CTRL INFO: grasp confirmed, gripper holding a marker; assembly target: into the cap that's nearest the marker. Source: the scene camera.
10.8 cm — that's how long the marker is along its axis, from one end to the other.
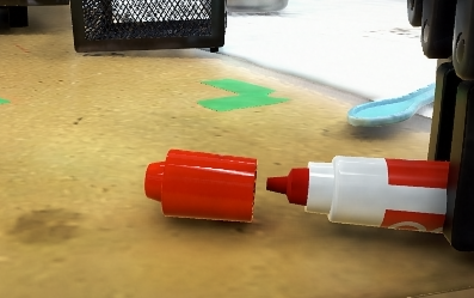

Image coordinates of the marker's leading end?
(266,183)

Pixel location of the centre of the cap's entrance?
(254,190)

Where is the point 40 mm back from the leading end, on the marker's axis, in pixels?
(437,196)

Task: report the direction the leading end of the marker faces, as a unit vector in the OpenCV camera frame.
[-0.97, -0.07, 0.23]

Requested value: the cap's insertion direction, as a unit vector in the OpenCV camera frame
[-0.97, -0.09, 0.23]

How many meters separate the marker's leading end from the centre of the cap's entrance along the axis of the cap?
0.003 m

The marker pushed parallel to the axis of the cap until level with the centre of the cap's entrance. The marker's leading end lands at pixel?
(255,182)

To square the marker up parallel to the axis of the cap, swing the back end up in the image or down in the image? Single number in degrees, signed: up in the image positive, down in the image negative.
-0.8

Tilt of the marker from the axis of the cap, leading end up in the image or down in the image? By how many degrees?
Down, 0.8 degrees

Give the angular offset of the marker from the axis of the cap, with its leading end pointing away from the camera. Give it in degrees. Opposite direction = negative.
-0.1
